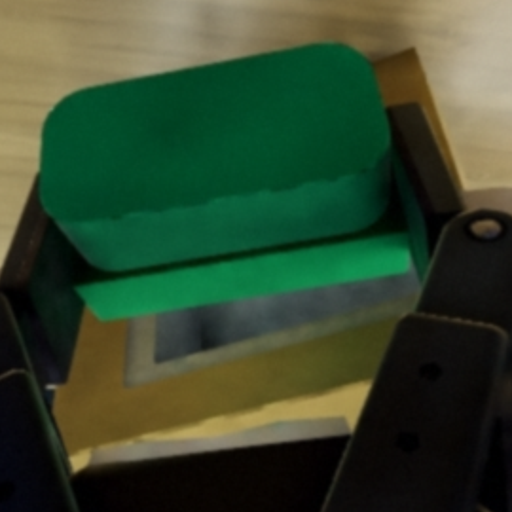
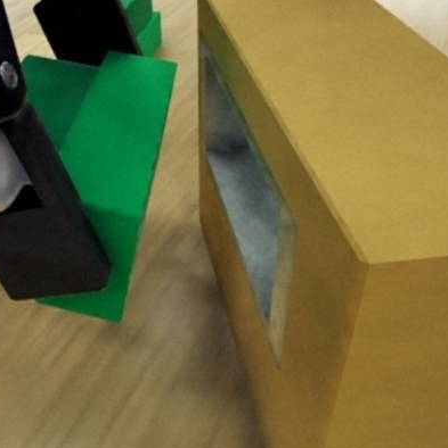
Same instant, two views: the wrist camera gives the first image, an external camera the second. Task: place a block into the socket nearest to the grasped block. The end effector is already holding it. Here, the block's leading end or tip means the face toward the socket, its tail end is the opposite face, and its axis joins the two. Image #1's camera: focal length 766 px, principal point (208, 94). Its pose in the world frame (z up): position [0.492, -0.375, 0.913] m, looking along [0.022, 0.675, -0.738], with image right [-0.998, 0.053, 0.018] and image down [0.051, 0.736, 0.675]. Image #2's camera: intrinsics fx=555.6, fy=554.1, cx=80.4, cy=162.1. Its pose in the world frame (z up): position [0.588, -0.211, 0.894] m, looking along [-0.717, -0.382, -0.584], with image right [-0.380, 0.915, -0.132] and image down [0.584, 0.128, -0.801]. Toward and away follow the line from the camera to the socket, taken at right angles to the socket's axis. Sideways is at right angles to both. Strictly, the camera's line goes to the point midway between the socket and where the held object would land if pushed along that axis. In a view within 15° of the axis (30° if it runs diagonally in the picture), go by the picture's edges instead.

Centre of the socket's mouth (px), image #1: (278, 265)
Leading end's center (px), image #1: (242, 226)
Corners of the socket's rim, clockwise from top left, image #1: (158, 247), (399, 169), (431, 288), (153, 365)
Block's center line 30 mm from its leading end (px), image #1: (216, 155)
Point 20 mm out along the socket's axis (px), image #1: (241, 217)
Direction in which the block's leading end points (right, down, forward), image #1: [0.19, 0.57, 0.80]
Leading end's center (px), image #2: (152, 178)
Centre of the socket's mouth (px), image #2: (233, 173)
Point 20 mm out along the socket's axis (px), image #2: (148, 183)
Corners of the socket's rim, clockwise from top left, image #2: (205, 54), (281, 212), (268, 328), (205, 151)
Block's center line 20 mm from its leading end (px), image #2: (71, 160)
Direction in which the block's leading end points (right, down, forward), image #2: [0.97, 0.20, -0.15]
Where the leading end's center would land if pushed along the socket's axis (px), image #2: (233, 168)
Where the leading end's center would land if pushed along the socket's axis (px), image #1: (277, 272)
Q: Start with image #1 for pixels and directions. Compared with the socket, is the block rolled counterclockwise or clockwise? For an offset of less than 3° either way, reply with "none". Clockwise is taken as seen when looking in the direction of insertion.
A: none
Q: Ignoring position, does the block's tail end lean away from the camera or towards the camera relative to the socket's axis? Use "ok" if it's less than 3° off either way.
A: Towards
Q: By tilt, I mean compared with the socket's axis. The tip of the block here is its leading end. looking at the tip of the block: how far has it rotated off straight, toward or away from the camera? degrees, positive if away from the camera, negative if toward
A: +18°
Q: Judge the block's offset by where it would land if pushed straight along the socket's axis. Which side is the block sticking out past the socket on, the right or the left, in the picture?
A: left
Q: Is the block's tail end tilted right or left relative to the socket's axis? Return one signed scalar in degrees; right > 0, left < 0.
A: +8
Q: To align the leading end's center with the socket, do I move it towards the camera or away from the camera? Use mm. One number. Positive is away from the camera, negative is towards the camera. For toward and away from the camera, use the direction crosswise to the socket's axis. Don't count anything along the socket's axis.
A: +1.5
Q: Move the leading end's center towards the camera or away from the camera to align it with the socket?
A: Away
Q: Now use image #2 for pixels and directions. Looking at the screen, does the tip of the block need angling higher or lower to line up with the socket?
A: Higher
